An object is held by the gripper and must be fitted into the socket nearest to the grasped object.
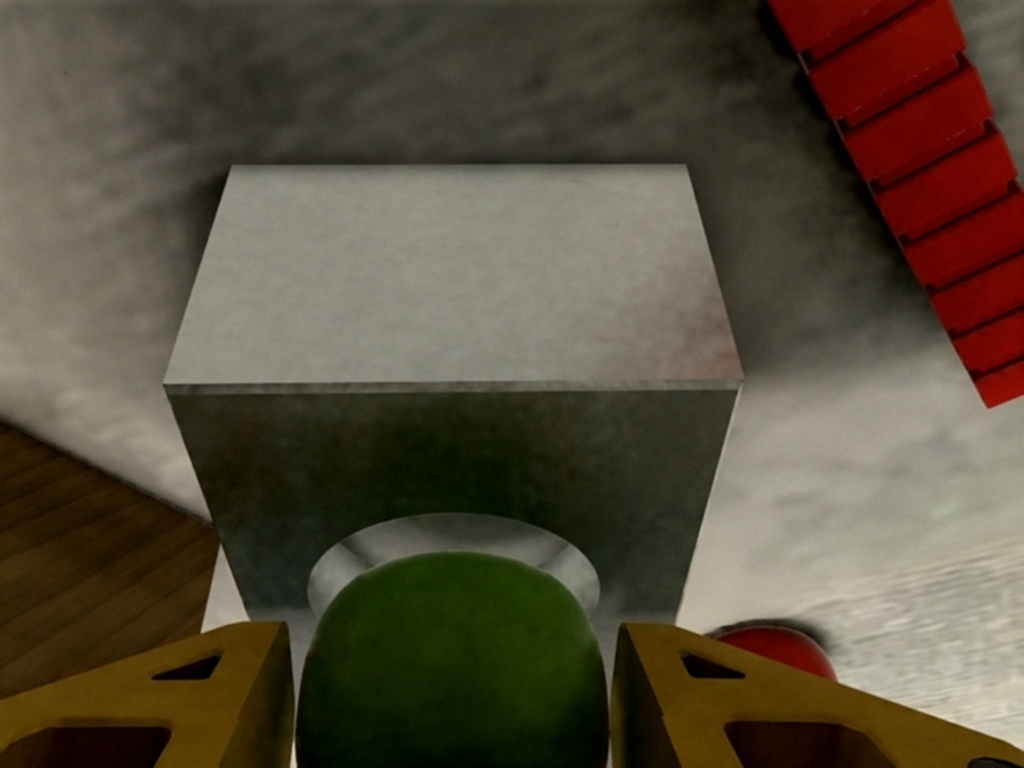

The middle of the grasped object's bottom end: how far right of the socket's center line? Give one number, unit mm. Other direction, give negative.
0.2
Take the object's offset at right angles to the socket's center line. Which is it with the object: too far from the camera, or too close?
Too close to the camera, 5.4 mm.
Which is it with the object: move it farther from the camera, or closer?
Move it farther from the camera, 5.4 mm.
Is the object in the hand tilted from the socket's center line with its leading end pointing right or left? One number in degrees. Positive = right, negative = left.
0
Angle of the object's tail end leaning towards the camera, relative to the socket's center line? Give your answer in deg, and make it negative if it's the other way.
-1
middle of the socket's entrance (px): (454, 598)
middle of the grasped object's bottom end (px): (456, 612)
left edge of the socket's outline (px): (308, 598)
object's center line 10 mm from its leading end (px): (454, 708)
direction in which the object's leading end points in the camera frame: [-0.02, -0.74, 0.67]
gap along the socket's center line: 4.8 mm
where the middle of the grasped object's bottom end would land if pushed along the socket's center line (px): (457, 571)
